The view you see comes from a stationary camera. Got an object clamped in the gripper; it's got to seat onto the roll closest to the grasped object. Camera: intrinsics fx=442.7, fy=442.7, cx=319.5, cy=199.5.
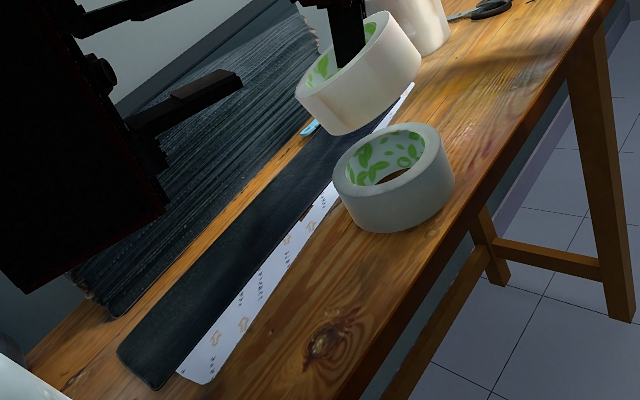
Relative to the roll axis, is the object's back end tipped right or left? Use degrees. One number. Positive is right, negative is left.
-14
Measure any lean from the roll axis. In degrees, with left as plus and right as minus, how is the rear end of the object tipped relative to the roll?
+14°
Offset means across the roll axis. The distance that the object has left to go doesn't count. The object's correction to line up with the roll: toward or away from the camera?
Toward
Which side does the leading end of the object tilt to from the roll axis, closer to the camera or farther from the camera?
closer
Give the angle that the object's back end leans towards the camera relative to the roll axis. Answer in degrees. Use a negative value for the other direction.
-4
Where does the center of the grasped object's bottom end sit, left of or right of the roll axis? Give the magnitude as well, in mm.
right, 14.6 mm
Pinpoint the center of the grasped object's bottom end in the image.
(371, 93)
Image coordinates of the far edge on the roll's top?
(372, 132)
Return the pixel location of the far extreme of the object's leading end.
(363, 76)
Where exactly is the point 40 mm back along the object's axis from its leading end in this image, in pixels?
(343, 59)
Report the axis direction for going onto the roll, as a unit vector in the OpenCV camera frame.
[0.45, 0.71, 0.54]
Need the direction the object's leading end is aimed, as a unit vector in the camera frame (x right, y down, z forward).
[0.65, 0.63, 0.43]
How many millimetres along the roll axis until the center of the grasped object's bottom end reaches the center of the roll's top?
48.6 mm
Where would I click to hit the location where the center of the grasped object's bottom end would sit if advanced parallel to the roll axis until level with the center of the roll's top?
(391, 135)
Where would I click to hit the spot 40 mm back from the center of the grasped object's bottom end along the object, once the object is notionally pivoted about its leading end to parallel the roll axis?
(353, 53)
